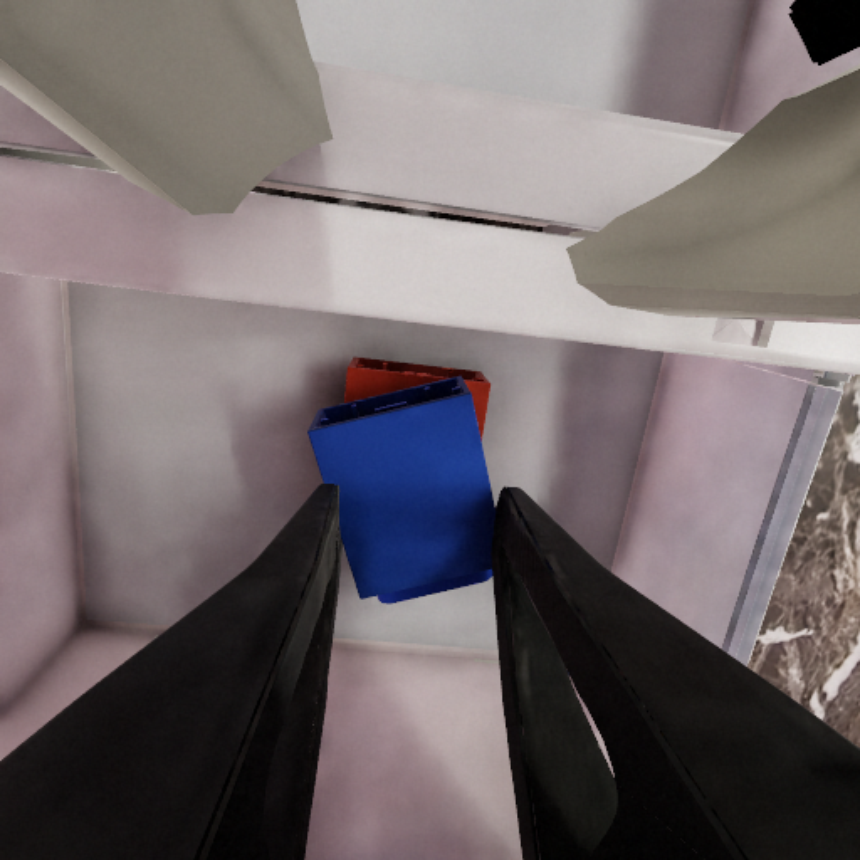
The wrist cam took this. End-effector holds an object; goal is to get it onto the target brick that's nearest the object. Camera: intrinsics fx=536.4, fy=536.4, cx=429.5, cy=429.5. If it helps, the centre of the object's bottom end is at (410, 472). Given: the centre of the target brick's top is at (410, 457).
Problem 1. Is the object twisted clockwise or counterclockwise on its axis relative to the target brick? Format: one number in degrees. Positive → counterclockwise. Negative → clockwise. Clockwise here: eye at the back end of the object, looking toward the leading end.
20
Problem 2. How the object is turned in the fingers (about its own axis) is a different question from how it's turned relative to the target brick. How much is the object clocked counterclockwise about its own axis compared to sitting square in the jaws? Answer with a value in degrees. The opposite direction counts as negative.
15
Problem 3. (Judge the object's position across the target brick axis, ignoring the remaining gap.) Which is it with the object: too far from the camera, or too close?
Too far from the camera, 3 mm.
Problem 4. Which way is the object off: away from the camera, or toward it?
away
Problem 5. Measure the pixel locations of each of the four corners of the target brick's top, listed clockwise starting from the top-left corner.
(346, 365), (492, 382), (467, 540), (332, 528)
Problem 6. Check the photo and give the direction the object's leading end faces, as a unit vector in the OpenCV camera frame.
[-0.06, -0.30, 0.95]
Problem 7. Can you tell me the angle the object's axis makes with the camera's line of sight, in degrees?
22 deg
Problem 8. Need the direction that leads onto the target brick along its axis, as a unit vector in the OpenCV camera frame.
[-0.05, -0.28, 0.96]
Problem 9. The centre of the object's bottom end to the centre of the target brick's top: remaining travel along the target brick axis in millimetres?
2 mm
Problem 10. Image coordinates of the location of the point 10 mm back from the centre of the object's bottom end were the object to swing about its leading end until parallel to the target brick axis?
(411, 489)
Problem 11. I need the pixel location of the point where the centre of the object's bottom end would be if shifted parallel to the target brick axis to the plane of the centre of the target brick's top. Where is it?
(410, 469)
